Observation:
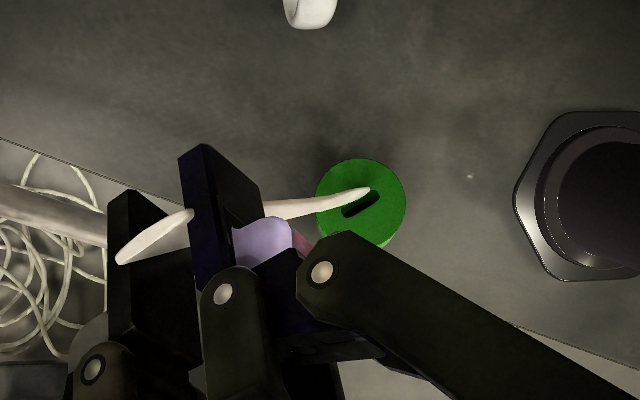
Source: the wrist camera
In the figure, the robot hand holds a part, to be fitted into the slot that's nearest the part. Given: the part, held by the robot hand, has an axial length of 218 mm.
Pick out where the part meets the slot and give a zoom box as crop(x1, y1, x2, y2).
crop(310, 140, 410, 240)
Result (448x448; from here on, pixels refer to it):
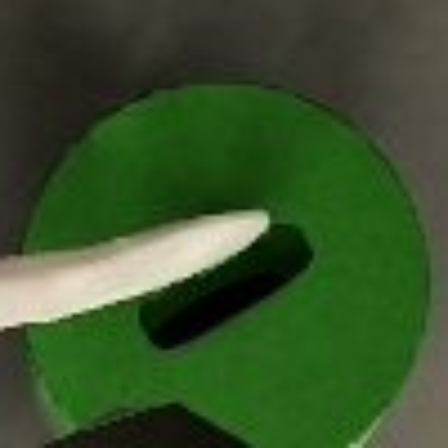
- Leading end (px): [239, 241]
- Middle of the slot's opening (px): [222, 281]
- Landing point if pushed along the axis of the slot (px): [239, 242]
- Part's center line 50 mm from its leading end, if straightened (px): [255, 155]
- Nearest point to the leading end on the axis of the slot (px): [223, 280]
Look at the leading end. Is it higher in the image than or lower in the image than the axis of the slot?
Higher
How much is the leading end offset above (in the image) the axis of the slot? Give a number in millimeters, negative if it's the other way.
4.2
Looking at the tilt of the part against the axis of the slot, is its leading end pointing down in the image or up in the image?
Up
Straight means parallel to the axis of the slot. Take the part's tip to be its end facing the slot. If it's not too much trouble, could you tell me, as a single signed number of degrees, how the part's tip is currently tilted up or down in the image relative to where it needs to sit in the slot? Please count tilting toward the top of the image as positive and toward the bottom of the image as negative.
+11°
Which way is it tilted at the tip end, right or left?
right
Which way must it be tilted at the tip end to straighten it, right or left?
left
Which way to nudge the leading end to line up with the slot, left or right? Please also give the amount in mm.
Left, 1.8 mm
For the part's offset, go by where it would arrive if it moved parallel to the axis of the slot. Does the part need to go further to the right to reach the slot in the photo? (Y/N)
N
